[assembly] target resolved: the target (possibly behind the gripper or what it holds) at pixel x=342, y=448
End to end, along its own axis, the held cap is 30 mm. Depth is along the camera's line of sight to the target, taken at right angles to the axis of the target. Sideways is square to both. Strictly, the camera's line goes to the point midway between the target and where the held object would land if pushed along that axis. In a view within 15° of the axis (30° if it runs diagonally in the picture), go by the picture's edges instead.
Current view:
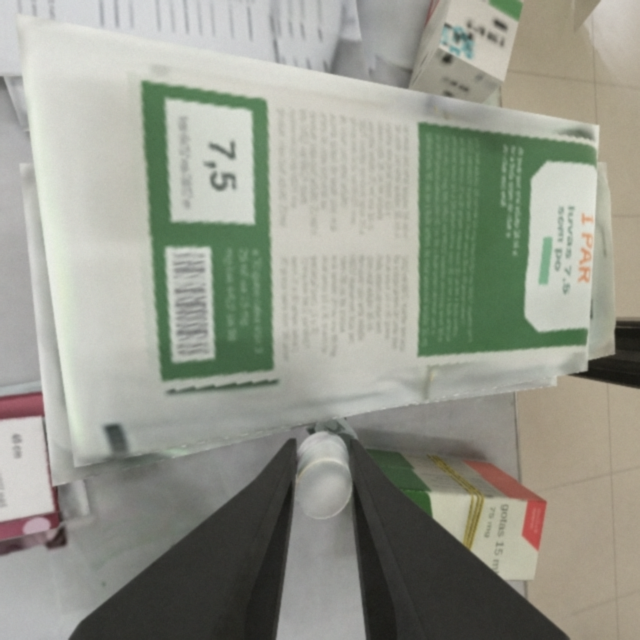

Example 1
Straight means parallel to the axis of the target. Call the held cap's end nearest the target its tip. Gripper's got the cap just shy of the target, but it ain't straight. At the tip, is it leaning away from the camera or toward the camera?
Away

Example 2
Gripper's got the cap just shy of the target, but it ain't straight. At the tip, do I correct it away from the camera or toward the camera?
Toward

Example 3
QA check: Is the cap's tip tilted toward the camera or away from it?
The tip is tilted 13° away from the camera.

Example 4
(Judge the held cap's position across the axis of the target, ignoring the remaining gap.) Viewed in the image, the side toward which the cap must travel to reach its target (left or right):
Right

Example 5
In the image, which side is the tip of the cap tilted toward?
Right

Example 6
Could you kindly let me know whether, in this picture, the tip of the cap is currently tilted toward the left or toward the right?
The tip is tilted toward the right.
